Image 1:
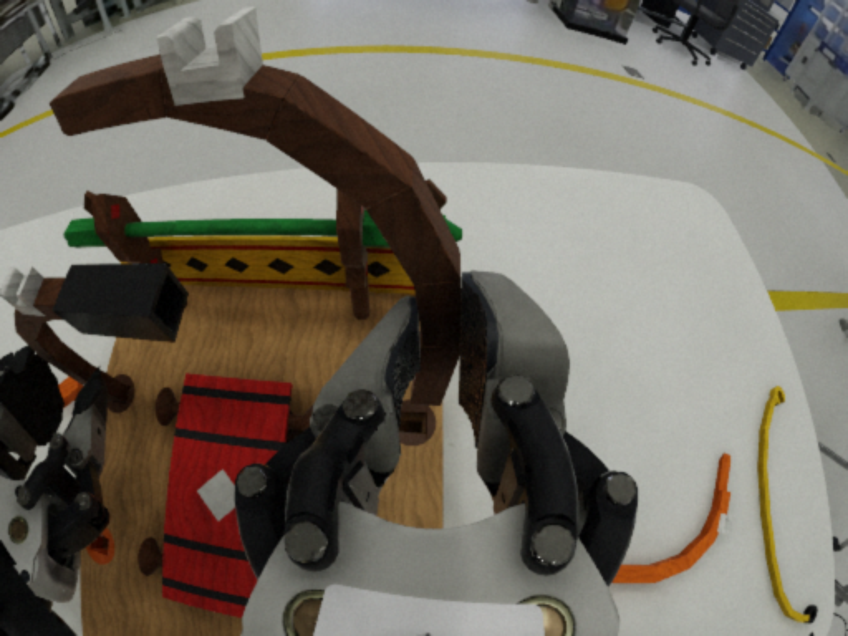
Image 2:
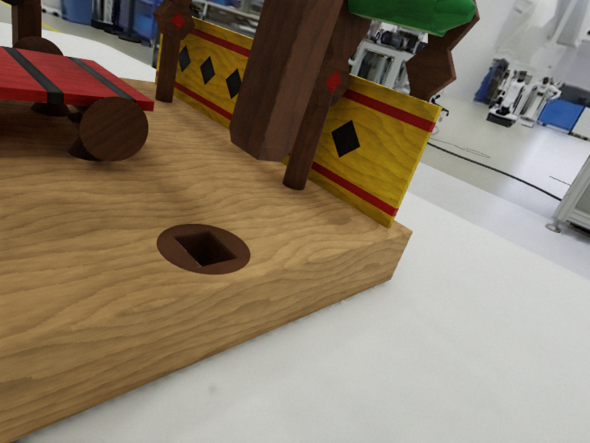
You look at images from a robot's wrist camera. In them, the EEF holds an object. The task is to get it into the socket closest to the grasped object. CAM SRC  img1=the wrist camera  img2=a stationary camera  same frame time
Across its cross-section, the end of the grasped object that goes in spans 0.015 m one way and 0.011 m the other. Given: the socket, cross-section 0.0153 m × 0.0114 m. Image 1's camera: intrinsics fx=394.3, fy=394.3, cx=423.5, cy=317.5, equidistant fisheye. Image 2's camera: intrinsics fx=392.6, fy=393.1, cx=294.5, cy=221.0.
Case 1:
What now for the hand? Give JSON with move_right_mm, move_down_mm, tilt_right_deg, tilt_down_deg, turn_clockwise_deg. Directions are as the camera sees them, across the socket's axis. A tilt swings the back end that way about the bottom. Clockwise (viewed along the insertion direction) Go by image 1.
{"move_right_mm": -4.7, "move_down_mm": 6.5, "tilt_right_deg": 0, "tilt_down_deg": 5, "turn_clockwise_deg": -1}
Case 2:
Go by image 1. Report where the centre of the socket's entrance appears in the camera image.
(412, 422)
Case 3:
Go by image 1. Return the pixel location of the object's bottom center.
(425, 397)
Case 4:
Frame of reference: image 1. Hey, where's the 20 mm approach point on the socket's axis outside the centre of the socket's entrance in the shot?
(414, 414)
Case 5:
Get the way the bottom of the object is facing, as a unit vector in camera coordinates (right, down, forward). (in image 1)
[-0.09, 0.52, 0.85]
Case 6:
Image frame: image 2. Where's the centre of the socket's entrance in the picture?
(205, 247)
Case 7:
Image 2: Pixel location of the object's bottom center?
(255, 152)
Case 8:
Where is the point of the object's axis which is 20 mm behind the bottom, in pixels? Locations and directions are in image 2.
(278, 79)
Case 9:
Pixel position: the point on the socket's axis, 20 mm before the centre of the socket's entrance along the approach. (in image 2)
(217, 187)
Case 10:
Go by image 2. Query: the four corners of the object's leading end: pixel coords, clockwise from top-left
(228, 141), (254, 145), (283, 163), (256, 161)
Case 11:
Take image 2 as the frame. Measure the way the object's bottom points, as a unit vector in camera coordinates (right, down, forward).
[-0.33, 0.87, 0.36]
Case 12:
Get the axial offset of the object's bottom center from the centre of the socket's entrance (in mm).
32.3
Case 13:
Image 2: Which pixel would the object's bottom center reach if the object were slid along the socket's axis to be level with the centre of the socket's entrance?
(231, 251)
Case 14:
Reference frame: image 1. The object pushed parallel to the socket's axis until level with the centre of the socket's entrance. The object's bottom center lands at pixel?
(420, 411)
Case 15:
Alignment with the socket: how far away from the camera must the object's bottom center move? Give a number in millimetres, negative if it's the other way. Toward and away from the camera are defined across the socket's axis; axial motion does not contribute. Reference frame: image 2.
-0.7
